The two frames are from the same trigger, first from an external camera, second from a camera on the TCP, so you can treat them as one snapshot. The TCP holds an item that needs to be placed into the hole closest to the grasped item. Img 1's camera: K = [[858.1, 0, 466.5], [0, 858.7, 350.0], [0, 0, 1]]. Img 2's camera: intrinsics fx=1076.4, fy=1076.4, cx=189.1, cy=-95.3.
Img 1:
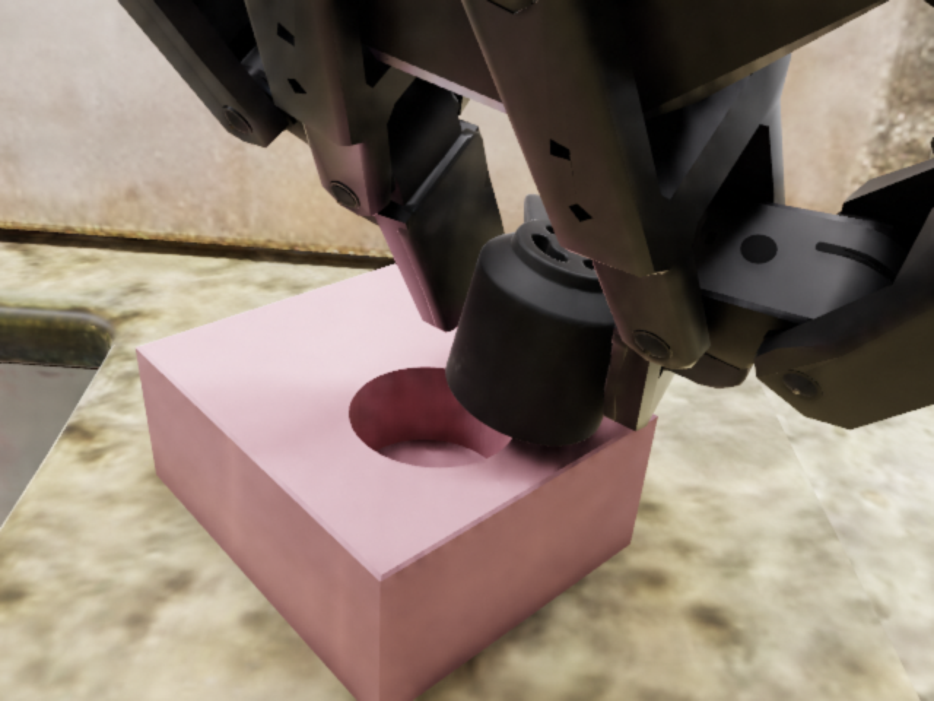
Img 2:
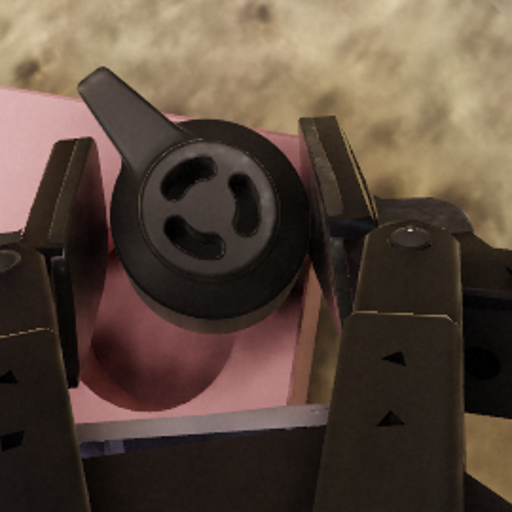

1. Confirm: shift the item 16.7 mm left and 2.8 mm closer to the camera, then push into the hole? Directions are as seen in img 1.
Not yet. Swing the item's back end 11° left, pivoting on its leading end. Then make that move, and slide it straight in.
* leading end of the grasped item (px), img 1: (523, 391)
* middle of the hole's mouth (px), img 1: (433, 412)
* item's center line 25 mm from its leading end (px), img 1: (565, 278)
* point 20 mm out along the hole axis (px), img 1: (438, 321)
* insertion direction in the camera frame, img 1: [-0.06, 0.85, 0.52]
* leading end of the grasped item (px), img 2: (211, 240)
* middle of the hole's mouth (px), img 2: (146, 311)
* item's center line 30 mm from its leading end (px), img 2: (212, 205)
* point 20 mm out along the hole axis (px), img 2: (117, 310)
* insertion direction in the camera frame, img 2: [0.19, 0.36, 0.91]
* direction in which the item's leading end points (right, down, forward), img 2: [0.01, 0.45, 0.89]
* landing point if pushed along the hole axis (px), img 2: (215, 242)
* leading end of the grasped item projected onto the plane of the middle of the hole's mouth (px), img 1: (521, 411)
